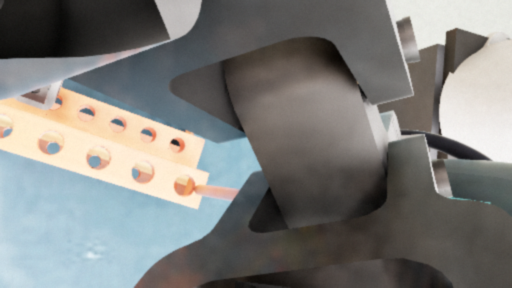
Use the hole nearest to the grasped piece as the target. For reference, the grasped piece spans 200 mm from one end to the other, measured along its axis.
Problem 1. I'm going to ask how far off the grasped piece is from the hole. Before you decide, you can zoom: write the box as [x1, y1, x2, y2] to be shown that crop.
[140, 140, 240, 240]
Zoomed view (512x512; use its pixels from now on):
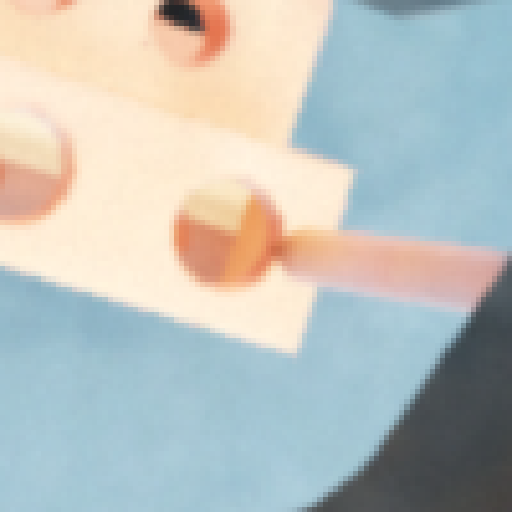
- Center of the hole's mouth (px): x=229, y=233
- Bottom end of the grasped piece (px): x=280, y=251
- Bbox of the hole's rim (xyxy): [174, 179, 283, 288]
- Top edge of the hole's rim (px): x=229, y=178
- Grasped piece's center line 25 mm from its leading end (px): x=358, y=263
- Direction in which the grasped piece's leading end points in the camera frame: [-0.43, 0.04, 0.90]

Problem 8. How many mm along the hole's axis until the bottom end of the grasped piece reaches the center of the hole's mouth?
Unclear when looking along the axis: roughly 6 to 33 mm. A look from the side would settle it.
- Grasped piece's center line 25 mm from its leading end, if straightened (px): x=343, y=262
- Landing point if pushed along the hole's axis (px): x=244, y=244
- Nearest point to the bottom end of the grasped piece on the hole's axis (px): x=264, y=239

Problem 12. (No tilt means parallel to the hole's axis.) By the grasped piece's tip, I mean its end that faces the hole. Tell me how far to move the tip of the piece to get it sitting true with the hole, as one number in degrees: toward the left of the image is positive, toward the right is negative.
-4°

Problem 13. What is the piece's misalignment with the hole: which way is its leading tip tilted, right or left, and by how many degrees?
Left, 4 degrees

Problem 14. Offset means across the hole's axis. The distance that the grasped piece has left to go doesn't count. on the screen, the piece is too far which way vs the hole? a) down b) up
a

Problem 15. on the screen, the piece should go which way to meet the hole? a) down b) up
b

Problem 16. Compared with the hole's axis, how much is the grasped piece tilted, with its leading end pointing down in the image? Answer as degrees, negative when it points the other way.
0
